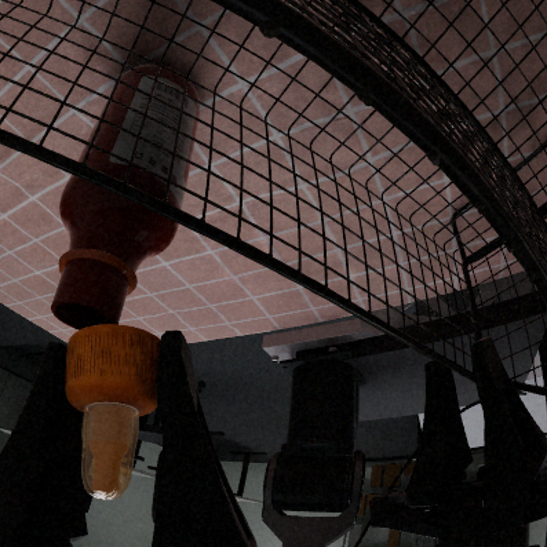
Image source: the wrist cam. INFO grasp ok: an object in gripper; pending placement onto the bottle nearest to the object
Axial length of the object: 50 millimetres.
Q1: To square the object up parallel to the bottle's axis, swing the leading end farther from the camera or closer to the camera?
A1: closer
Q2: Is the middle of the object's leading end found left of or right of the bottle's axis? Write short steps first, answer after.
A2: Leading end at (116, 348), bottle at (83, 318)
Gap along the axis ≈ 8.3 mm
Pushed straight on, it lands at (122, 326)
Its miss has a component of 39.7 px right
Scale that way ≈ 2.9 px/mm
Offset = 39.7 / 2.9 = 13.7 mm
=> right
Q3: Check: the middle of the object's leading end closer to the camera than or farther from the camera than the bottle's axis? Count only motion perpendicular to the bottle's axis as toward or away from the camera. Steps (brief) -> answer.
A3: Leading end at (116, 348), bottle at (83, 318)
Gap along the axis ≈ 8.3 mm
Pushed straight on, it lands at (122, 326)
Its miss has a component of 4.3 px closer to the camera
Scale that way ≈ 1.14 px/mm
Offset = 4.3 / 1.14 = 3.8 mm
=> closer
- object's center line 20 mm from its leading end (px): (111, 404)
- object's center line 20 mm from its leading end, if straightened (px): (100, 404)
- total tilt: 12°
